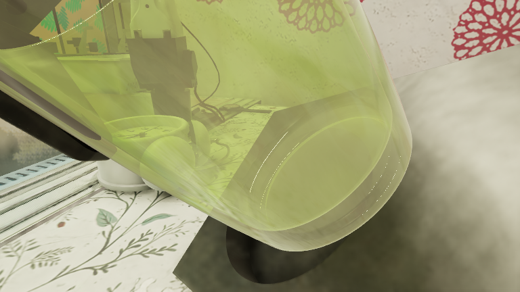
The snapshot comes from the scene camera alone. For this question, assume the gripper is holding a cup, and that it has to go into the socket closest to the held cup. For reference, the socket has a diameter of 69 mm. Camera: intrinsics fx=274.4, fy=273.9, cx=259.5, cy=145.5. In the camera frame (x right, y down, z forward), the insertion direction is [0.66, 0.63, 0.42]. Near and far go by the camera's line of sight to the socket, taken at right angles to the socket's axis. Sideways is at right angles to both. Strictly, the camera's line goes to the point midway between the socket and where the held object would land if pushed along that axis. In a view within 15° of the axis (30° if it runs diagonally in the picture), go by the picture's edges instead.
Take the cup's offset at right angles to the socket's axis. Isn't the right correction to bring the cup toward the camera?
No
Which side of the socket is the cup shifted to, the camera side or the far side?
The camera side, 11.4 mm.
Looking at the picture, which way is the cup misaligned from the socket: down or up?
Up
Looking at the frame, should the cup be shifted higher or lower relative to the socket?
Lower
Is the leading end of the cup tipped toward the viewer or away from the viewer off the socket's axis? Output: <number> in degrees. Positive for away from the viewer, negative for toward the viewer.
-4
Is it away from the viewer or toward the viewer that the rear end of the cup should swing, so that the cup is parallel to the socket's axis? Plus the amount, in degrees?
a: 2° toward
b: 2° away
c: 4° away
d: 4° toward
d
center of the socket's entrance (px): [288, 193]
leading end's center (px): [323, 172]
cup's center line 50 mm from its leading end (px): [222, 64]
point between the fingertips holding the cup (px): [201, 42]
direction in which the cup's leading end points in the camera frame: [0.67, 0.66, 0.35]
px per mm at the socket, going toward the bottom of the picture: 2.5
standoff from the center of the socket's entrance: 3.8 mm
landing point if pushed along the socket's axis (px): [329, 178]
